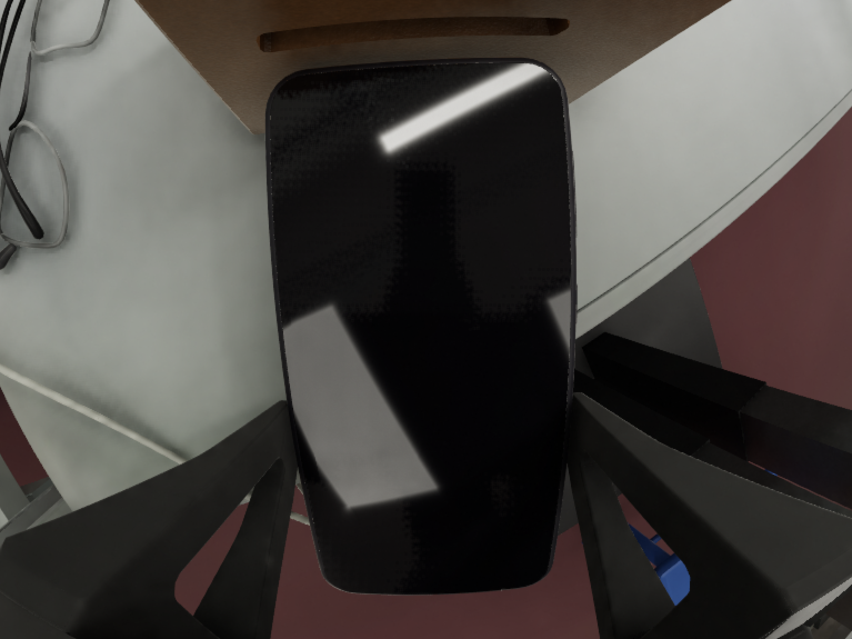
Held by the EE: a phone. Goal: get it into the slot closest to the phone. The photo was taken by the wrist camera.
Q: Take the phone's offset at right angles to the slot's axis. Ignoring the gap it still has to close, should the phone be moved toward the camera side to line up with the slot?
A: Yes
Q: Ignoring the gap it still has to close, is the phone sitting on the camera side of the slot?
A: No
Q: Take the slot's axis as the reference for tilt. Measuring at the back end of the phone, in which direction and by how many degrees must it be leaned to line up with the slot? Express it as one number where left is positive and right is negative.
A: -5°
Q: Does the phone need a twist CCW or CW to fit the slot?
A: It needs a 10° twist CW.
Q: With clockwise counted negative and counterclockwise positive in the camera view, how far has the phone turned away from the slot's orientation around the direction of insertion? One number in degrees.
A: +10°
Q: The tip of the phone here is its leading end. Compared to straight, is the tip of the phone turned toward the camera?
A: Yes
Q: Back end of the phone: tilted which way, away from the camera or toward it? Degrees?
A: Away from the camera, 4°
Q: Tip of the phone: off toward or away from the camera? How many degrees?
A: Toward, 4°
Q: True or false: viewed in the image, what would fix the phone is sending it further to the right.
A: True
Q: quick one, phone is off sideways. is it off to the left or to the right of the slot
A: to the left
